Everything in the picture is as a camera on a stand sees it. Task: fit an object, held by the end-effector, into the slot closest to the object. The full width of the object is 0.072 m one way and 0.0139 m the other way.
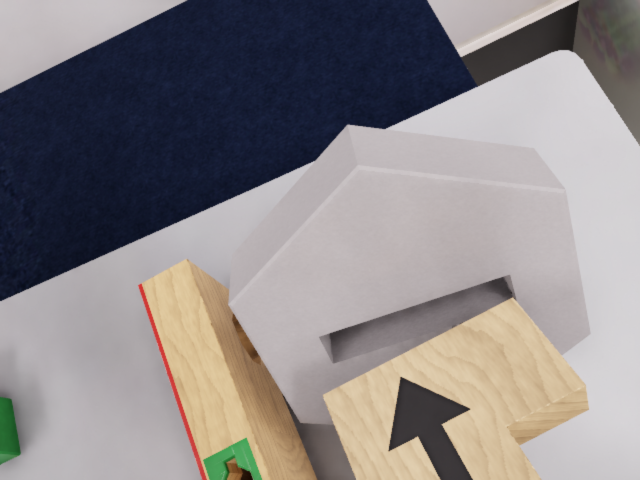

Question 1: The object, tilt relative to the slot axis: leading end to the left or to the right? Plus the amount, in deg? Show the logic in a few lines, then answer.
Leading end at (422, 357)
30 mm back along its center line: (463, 426)
If it were straight, that would be at (442, 427)
The difference has a component of 21.1 px to the right
At about 3.3 px/mm, that's 21.1 / 3.3 = 6.4 mm
Its rear end leans asin(6.4 / 30) = 12° that way, so its leading end points to the left
Answer: 12° left
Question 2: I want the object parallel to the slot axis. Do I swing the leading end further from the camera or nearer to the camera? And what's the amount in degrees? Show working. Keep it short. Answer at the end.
If it were straight, the object would be seen about 47° from end-on
It's seen about 53° from end-on
Its rear end leans 53 - 47 = 6° further from the camera, so its leading end points nearer to the camera
Answer: 6° further
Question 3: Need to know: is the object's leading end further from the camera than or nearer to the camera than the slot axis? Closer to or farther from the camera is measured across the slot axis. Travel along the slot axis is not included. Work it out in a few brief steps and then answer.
Leading end at (422, 357), slot at (417, 320)
Gap along the axis ≈ 22.6 mm
Pushed straight in, it lands at (410, 313)
Its miss has a component of 9.0 px nearer to the camera
Scale that way ≈ 1.98 px/mm
Offset = 9.0 / 1.98 = 4.5 mm
Answer: Nearer
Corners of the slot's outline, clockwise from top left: (318, 336), (510, 274), (517, 304), (332, 363)
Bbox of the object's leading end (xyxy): [321, 296, 518, 415]
